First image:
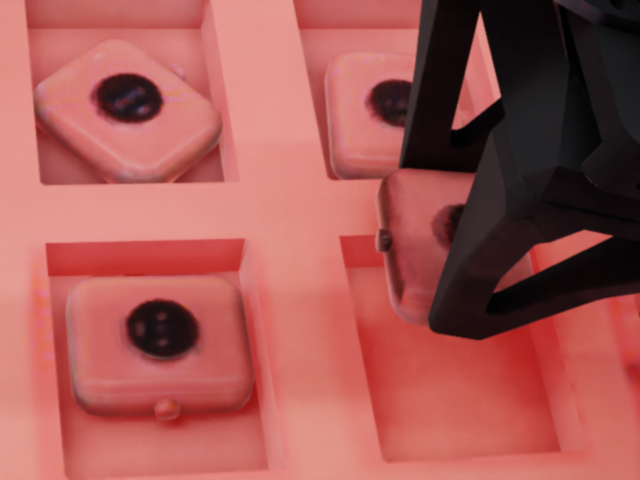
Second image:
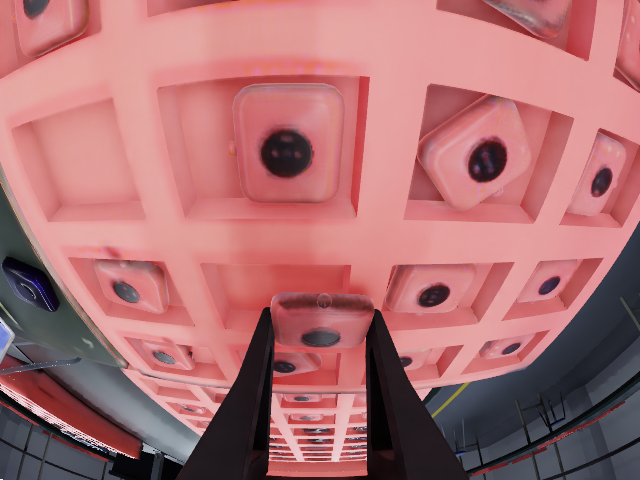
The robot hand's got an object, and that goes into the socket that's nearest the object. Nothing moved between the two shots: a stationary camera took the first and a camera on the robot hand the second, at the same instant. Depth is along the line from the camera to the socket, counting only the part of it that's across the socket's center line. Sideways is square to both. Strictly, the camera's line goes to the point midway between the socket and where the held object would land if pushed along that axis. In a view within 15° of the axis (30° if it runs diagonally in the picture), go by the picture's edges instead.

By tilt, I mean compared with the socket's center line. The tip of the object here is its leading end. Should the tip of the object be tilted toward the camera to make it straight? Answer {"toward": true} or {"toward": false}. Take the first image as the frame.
{"toward": false}

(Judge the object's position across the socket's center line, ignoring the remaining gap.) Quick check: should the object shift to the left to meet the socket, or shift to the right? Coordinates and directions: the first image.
It should shift to the right.

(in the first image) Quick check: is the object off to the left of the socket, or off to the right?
It's off to the left.

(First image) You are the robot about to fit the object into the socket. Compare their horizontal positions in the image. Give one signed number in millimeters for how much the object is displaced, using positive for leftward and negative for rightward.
+9.5 mm

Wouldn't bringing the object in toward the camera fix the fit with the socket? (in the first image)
Yes

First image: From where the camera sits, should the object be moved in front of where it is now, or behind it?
in front

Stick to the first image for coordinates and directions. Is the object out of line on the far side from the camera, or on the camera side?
On the far side from the camera, 16.2 mm.

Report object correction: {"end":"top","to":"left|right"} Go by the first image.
{"end":"top","to":"left"}

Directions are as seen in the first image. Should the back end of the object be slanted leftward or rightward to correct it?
It should be slanted leftward.

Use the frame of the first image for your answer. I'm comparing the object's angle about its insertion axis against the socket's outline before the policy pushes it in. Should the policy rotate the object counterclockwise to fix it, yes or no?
Yes.
